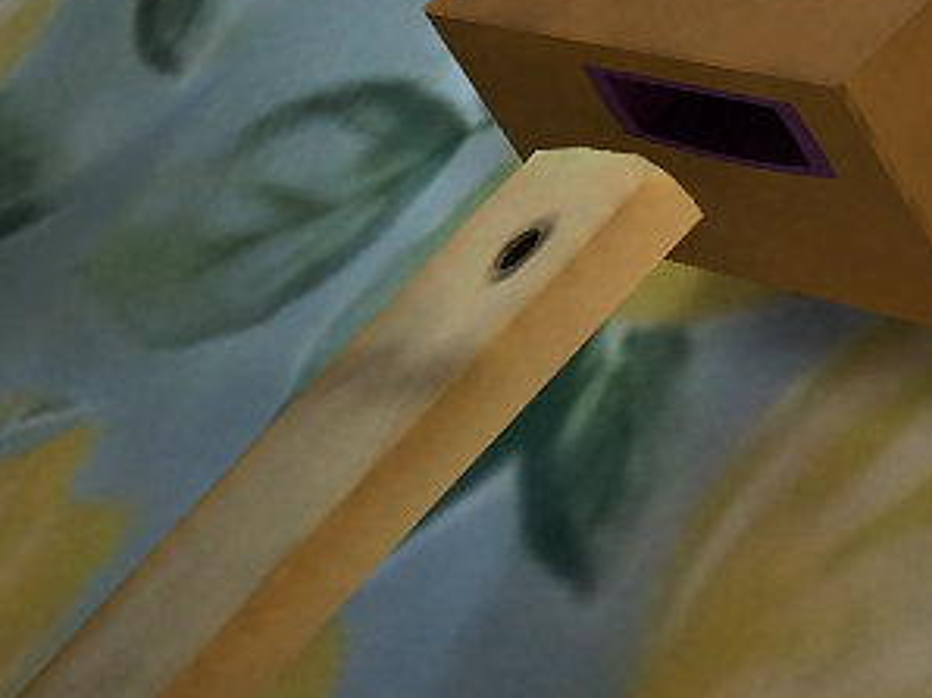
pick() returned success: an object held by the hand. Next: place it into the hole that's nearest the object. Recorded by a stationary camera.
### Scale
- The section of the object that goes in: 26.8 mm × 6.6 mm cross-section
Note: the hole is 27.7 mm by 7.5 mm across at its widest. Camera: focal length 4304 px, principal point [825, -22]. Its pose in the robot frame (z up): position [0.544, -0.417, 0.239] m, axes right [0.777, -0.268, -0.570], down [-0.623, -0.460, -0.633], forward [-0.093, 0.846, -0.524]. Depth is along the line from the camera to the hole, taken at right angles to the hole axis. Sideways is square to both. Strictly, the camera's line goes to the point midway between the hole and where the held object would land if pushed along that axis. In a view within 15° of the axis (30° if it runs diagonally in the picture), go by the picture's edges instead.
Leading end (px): [631, 170]
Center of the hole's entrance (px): [707, 123]
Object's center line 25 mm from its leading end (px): [440, 372]
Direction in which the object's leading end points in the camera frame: [0.65, -0.68, 0.34]
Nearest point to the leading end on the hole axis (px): [646, 180]
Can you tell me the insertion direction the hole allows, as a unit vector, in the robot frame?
[0.87, 0.46, -0.20]
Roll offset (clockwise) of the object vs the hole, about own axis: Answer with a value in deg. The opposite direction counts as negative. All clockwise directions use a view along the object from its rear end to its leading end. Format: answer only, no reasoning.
-8
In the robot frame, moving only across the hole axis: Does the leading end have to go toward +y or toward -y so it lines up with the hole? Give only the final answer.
-y
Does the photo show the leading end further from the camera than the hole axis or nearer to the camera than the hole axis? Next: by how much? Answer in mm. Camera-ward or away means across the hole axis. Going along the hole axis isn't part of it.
1.0 mm further
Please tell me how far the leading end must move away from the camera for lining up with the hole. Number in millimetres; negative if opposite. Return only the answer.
-1.0
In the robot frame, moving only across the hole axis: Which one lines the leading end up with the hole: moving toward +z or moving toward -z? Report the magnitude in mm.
0.9 mm -z
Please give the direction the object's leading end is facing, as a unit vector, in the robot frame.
[0.90, 0.43, -0.11]
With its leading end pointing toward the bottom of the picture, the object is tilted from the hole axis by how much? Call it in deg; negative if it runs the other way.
-3
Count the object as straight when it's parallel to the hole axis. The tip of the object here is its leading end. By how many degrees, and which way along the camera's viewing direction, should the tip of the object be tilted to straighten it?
4° away from the camera
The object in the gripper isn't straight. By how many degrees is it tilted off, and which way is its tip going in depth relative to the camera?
4°, tip toward the camera
